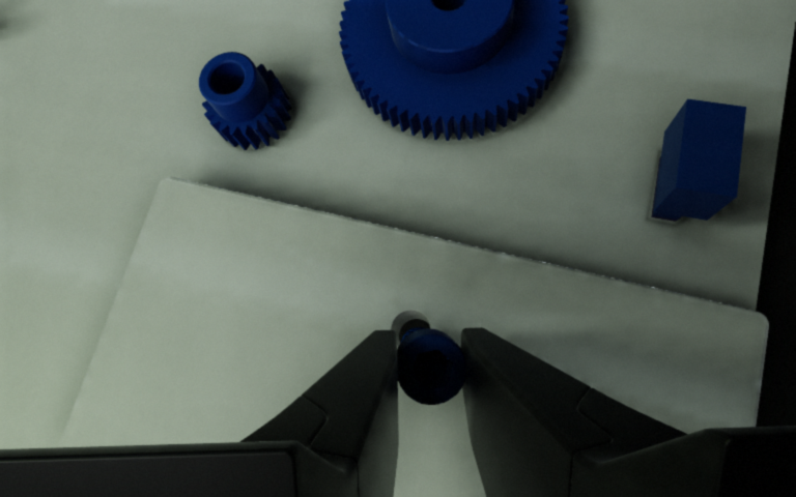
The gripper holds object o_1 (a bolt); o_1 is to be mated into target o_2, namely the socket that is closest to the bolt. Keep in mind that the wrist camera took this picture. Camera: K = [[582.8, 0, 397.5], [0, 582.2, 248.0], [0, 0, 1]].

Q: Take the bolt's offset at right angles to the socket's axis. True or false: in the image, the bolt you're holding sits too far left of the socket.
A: False
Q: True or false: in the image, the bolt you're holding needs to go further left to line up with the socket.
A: True
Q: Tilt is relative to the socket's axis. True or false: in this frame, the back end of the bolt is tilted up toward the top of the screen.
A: False
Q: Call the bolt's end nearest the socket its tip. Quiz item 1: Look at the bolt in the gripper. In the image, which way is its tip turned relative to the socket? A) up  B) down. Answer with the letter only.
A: A
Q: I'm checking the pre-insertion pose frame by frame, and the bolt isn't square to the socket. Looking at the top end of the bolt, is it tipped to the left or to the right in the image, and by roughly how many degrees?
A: To the right, about 10°
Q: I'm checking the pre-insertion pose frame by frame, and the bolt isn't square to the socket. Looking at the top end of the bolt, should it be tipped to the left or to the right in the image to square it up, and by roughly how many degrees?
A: To the left, about 10°
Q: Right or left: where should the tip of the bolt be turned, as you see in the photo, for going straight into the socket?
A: right
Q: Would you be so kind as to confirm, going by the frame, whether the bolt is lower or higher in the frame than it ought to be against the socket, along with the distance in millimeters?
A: Lower, 4 mm
